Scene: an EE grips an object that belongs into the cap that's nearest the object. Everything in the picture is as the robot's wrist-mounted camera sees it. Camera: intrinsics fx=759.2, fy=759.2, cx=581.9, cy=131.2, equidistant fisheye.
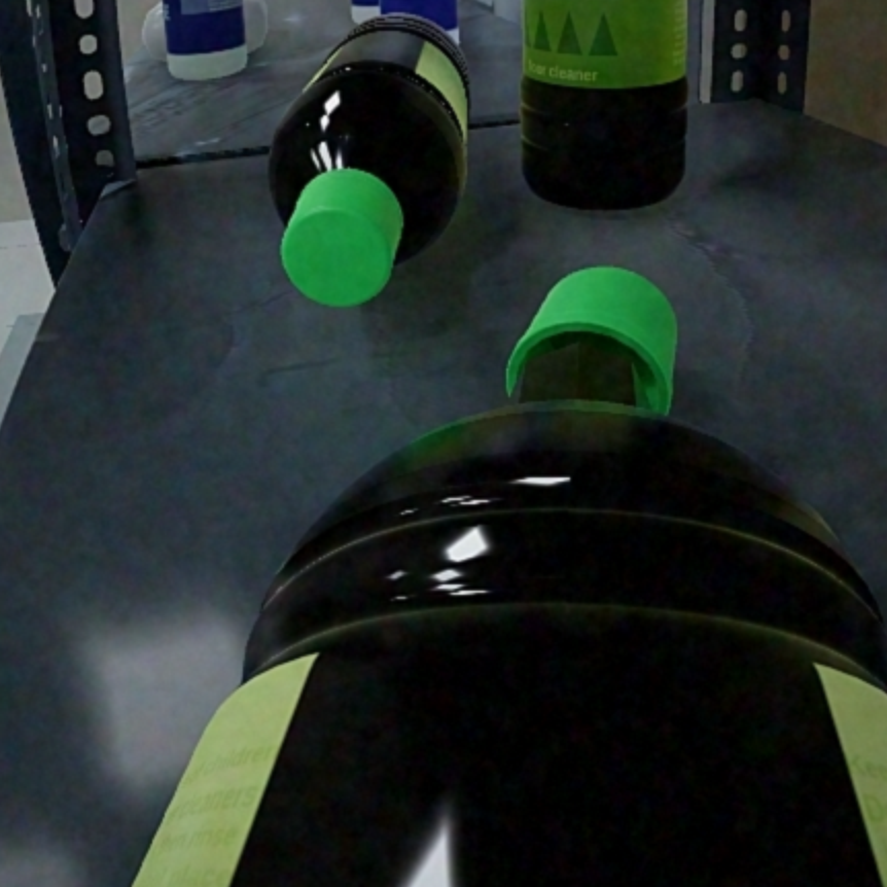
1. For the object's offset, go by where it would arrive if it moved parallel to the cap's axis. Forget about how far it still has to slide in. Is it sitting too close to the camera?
Yes
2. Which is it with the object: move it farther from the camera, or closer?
Move it farther from the camera, 1 mm.
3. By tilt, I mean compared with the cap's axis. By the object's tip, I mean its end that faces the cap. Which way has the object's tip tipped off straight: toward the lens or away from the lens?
Away from the lens, by 7°.
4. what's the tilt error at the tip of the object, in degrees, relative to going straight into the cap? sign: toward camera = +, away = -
-7°
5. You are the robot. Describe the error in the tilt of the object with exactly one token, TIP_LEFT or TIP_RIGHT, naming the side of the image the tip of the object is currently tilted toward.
TIP_LEFT
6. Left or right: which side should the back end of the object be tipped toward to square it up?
Left
